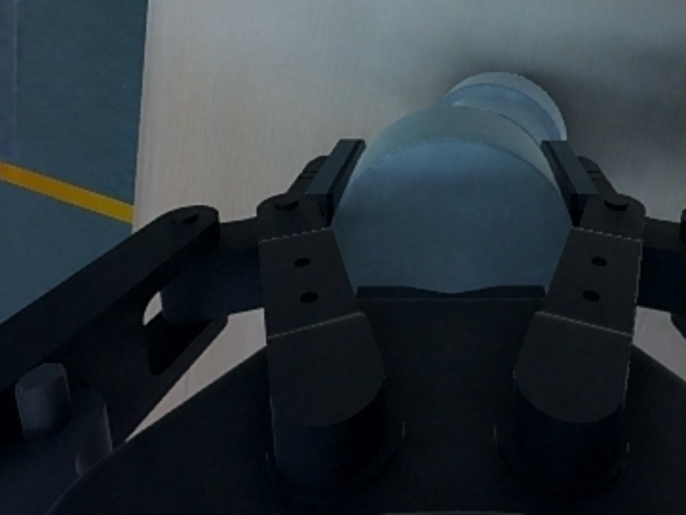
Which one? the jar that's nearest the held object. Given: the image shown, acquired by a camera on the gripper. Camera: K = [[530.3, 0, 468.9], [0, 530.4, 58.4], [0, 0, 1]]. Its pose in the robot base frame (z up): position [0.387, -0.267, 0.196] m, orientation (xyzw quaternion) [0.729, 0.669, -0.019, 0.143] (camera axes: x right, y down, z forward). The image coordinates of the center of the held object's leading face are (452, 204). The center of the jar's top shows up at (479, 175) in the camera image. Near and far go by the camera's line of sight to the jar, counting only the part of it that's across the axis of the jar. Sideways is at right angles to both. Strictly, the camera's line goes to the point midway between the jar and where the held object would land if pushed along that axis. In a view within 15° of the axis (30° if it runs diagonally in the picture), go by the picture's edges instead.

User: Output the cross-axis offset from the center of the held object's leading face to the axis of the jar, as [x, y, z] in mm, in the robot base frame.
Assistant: [5.7, -0.4, 0.0]
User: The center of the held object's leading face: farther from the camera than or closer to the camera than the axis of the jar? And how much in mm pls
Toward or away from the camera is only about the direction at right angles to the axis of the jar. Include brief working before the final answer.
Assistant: Leading end at (452, 204), jar at (479, 175)
Gap along the axis ≈ 32.3 mm
Pushed straight on, it lands at (478, 158)
Its miss has a component of 14.5 px closer to the camera
Scale that way ≈ 2.91 px/mm
Offset = 14.5 / 2.91 = 5.0 mm
Final answer: 5.0 mm closer
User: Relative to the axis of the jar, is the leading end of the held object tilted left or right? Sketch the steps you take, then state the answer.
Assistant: Leading end at (452, 204)
20 mm back along its center line: (452, 248)
If it were straight, that would be at (430, 245)
The difference has a component of 21.1 px right
At about 4.58 px/mm, that's 21.1 / 4.58 = 4.6 mm
Its back end leans asin(4.6 / 20) = 13° that way, so its leading end points left
Final answer: left
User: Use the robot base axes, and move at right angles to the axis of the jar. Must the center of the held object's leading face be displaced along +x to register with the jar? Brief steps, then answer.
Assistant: Move right ≈ 2.7 mm, along [0.53, 0.85, 0.00]
Move farther from the camera ≈ 5.0 mm, along [0.85, -0.53, 0.00]
x: 2.7 × 0.53 + 5.0 × 0.85 = 5.7 mm
Final answer: yes
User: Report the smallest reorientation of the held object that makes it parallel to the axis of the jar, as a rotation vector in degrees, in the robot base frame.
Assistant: [14, -3, 0]
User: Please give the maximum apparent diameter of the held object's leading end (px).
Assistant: 208
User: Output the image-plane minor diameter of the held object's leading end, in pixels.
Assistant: 190
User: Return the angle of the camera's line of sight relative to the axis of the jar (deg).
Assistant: 26
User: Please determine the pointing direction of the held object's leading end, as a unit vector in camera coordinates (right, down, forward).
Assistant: [-0.02, -0.21, 0.98]
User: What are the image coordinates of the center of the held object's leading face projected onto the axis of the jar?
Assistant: (453, 225)
